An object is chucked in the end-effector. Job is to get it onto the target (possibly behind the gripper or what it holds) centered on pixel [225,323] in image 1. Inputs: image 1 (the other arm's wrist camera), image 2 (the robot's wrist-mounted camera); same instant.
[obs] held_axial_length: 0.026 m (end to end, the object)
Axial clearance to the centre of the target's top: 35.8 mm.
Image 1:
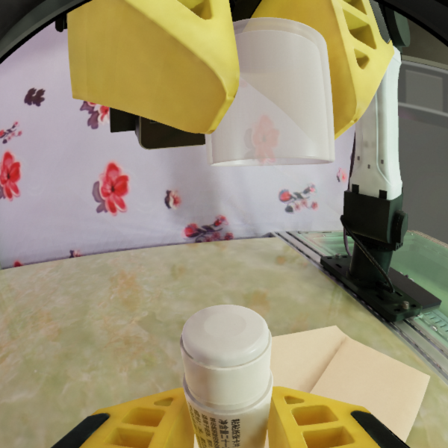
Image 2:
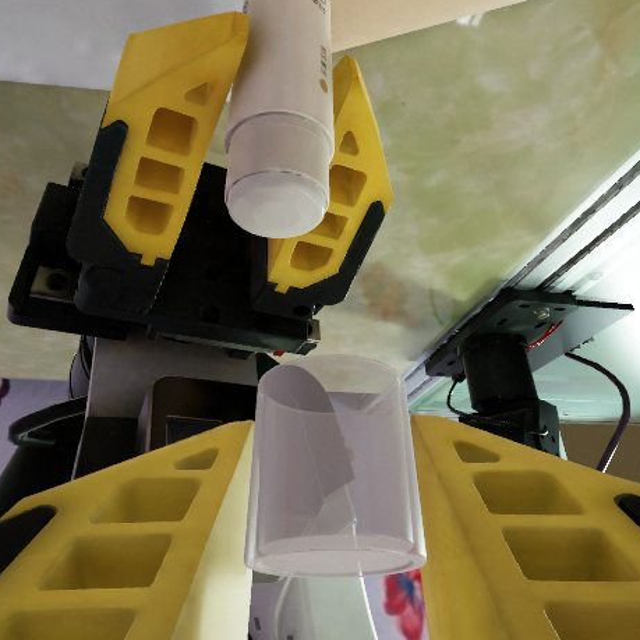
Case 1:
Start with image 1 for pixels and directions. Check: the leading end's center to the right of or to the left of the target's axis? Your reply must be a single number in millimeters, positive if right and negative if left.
9.1

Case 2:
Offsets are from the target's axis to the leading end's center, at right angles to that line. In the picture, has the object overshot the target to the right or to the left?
It has overshot to the right.
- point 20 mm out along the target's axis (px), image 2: (275, 303)

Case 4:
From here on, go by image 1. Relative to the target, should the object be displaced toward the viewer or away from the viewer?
Toward the viewer

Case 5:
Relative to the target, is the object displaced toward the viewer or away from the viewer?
Away from the viewer

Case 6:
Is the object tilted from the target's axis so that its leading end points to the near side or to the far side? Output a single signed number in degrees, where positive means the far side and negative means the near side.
-5

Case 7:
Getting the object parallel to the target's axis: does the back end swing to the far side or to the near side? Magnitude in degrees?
near side, 5°
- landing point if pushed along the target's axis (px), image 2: (325, 217)
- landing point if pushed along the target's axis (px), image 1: (263, 314)
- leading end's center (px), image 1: (271, 162)
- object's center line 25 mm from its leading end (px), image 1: (263, 52)

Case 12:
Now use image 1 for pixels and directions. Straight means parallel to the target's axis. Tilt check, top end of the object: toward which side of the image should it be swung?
Right
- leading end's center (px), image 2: (331, 386)
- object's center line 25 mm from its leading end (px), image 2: (334, 556)
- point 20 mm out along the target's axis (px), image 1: (224, 241)
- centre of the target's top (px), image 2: (277, 216)

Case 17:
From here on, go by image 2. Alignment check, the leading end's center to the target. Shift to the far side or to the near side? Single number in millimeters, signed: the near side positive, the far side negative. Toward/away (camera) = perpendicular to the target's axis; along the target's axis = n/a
0.4
